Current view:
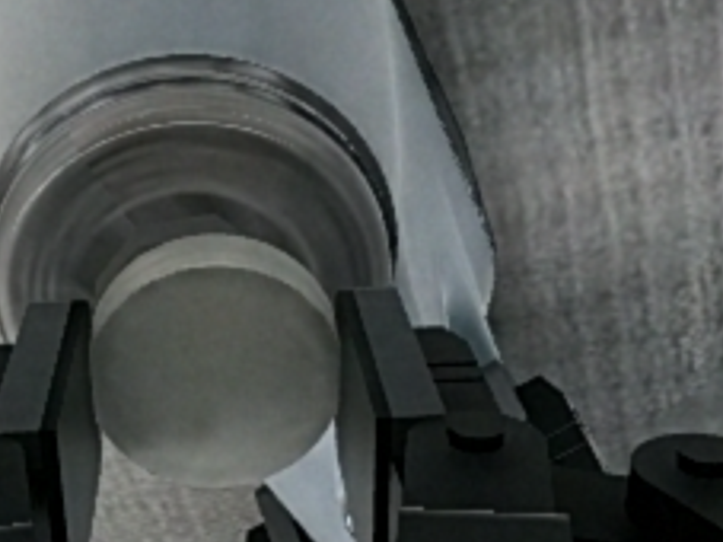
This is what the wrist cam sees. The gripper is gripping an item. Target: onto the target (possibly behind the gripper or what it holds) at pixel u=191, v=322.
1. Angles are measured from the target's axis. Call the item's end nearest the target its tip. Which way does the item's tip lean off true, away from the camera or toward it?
Away

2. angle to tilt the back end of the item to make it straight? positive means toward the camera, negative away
-3°

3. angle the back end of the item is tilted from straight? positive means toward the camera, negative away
+3°

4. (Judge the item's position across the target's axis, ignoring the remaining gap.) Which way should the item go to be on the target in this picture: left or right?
left

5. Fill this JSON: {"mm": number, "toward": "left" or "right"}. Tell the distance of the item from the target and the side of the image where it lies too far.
{"mm": 2.7, "toward": "right"}
